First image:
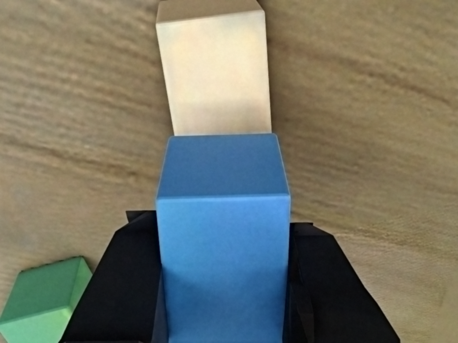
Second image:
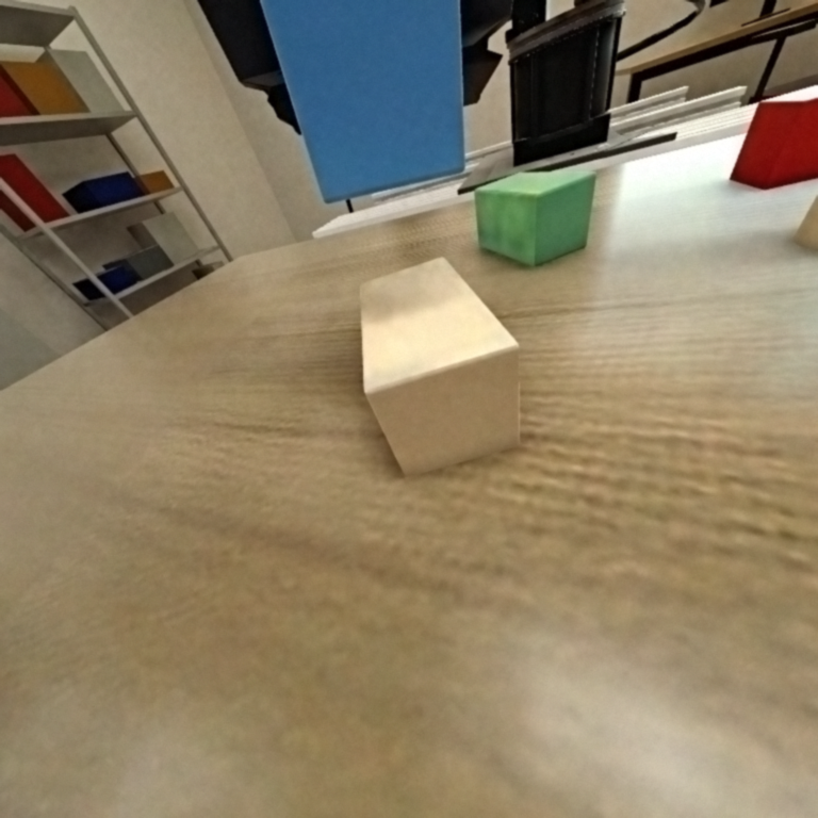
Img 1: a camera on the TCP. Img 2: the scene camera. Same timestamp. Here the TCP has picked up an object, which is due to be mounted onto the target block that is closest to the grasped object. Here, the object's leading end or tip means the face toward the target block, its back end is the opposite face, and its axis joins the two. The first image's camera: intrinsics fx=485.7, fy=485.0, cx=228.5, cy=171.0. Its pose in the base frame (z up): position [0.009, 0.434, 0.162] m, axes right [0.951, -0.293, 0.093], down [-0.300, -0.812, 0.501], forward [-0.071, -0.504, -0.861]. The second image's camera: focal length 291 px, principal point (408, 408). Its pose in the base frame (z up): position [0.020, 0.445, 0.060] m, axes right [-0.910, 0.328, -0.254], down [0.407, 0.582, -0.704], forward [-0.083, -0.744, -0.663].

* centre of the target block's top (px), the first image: (221, 119)
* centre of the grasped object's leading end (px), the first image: (226, 228)
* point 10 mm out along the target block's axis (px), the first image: (224, 133)
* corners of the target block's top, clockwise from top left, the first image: (153, 22), (266, 8), (276, 196), (185, 208)
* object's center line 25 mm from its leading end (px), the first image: (227, 292)
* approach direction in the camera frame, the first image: [-0.09, -0.50, 0.86]
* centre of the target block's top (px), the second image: (414, 303)
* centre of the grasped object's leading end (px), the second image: (389, 176)
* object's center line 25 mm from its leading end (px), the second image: (361, 16)
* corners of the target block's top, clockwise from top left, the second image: (358, 283), (444, 254), (523, 342), (361, 391)
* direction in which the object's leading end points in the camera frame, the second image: [0.18, 0.72, 0.67]
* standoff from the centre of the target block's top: 24.7 mm
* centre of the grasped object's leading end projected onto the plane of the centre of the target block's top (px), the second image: (413, 274)
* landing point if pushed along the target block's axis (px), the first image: (219, 181)
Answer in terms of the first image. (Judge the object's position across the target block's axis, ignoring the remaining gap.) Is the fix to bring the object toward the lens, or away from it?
Toward the lens, 21.4 mm.
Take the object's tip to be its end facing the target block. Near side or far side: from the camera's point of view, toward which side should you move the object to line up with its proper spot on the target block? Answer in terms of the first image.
Near side
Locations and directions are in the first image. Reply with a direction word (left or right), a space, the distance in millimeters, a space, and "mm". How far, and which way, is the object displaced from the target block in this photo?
left 3.9 mm
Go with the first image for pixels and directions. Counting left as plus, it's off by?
3.9 mm
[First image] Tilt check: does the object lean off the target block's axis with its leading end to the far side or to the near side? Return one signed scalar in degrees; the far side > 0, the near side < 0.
1
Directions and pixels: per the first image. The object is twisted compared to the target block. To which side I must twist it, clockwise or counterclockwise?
Counterclockwise
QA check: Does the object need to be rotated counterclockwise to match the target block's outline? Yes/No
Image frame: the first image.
Yes
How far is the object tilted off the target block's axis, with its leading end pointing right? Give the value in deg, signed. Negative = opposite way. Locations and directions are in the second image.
-5
